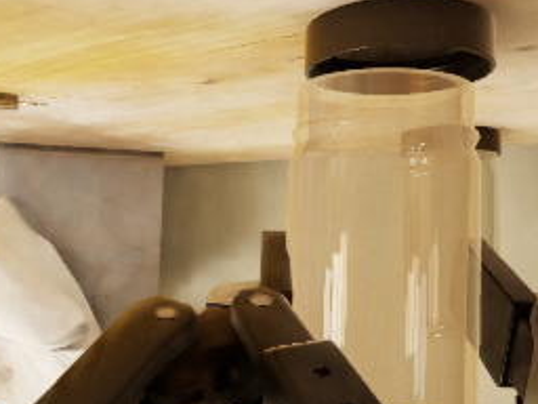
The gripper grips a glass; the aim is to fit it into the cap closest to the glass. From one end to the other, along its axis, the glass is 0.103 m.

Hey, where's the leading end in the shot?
(383, 91)

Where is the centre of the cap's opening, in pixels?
(396, 73)

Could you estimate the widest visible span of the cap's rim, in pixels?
182 px

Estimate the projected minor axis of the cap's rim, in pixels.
47 px

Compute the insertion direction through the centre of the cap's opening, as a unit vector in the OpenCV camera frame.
[0.02, -1.00, 0.10]

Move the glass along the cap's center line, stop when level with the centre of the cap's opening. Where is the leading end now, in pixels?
(383, 69)

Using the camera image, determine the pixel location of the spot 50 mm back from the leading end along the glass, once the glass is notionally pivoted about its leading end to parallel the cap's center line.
(383, 285)

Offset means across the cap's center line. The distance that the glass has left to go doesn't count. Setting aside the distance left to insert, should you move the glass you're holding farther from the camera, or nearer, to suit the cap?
Farther

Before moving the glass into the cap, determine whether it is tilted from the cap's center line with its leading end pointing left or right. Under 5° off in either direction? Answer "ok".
ok
